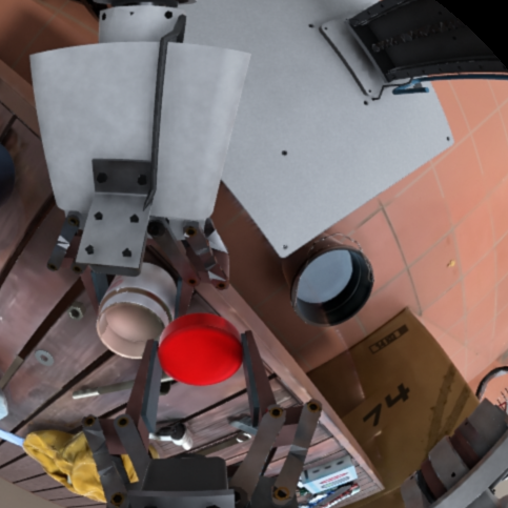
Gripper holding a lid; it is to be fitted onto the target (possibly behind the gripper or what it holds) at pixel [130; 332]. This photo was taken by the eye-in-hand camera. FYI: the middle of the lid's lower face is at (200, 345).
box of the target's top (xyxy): [96, 301, 166, 358]
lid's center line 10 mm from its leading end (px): (200, 356)
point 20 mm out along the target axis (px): (124, 352)
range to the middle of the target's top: 19.4 cm
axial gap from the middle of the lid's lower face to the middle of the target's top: 6 mm
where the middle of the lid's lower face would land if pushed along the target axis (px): (200, 339)
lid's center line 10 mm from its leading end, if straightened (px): (200, 356)
